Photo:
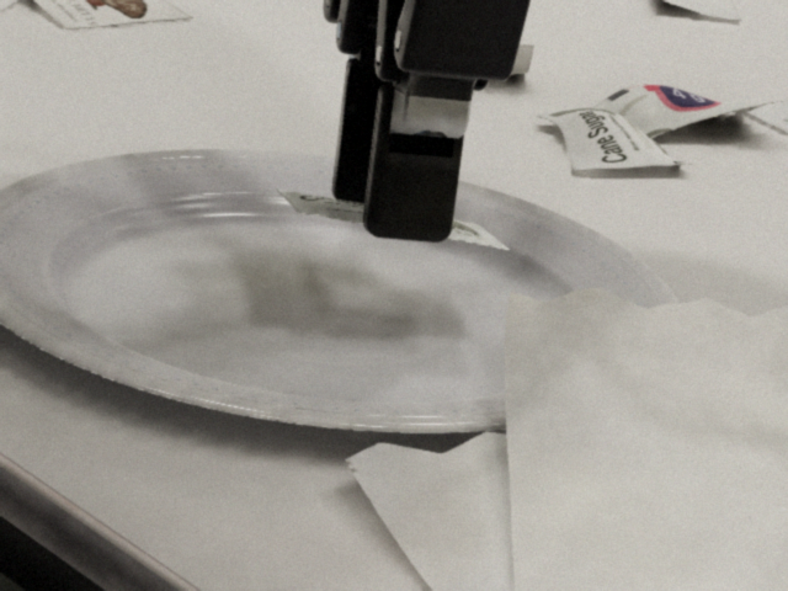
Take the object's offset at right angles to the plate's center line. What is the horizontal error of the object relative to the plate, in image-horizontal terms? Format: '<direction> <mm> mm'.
right 15 mm
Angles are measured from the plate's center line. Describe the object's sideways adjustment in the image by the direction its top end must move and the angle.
Left, 4.4°
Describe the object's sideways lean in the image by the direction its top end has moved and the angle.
Right, 4.4°
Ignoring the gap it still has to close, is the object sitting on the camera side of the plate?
Yes
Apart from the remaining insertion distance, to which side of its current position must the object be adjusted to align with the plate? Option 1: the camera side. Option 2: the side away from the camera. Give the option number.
2
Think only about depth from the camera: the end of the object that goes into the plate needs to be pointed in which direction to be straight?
Away from the camera
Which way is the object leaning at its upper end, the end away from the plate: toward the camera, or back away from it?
Back away from it
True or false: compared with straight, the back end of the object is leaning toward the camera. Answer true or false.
false
